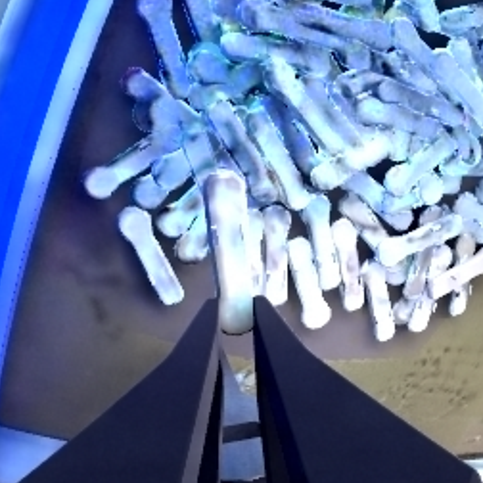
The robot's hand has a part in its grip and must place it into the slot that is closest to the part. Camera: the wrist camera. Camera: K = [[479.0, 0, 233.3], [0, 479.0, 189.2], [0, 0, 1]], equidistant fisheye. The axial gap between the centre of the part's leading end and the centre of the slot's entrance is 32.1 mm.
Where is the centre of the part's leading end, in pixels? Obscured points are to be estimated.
[238, 334]
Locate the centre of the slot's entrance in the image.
[233, 433]
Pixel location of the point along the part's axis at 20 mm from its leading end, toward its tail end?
[230, 260]
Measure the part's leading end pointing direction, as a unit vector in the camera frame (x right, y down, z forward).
[0.10, 0.98, 0.20]
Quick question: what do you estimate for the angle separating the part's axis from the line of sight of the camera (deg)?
61°
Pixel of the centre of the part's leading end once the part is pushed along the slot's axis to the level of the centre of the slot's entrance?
[248, 430]
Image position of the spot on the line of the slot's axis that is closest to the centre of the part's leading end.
[222, 337]
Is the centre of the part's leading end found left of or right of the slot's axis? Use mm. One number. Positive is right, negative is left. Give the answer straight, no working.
4
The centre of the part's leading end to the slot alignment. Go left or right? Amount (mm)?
Left, 4 mm
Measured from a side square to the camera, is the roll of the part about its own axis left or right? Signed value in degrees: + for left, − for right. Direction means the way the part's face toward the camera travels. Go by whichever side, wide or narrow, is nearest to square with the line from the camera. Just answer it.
-6
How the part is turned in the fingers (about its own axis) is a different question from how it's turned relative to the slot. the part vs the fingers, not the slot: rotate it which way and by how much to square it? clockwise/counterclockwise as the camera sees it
clockwise, 8°
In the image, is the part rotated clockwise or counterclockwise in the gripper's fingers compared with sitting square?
counterclockwise
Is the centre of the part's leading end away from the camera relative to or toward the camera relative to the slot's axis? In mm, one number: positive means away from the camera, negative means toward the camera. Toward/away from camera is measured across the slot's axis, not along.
0
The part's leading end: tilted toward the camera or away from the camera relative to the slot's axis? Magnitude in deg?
Toward, 1°
